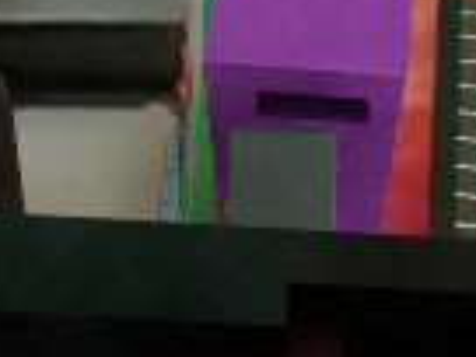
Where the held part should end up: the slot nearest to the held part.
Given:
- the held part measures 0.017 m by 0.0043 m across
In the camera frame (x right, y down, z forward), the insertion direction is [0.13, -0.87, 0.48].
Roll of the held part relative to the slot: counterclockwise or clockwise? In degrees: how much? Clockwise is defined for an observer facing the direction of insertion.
2° counterclockwise
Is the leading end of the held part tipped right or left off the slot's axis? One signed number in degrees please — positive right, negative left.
-5
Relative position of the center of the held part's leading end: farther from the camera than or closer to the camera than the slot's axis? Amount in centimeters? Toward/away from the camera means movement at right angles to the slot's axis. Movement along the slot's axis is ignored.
0.39 cm closer
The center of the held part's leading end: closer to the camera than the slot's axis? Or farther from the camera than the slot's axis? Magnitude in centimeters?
0.39 cm closer
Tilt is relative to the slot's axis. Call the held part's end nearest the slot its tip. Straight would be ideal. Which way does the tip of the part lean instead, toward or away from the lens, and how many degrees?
Toward the lens, 14°
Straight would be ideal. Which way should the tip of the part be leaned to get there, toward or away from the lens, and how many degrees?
Away from the lens, 14°
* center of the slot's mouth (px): [311, 107]
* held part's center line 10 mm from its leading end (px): [281, 186]
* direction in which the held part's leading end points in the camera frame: [0.04, -0.97, 0.26]
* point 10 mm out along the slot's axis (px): [305, 157]
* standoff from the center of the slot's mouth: 0.74 cm
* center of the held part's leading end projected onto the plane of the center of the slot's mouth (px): [288, 90]
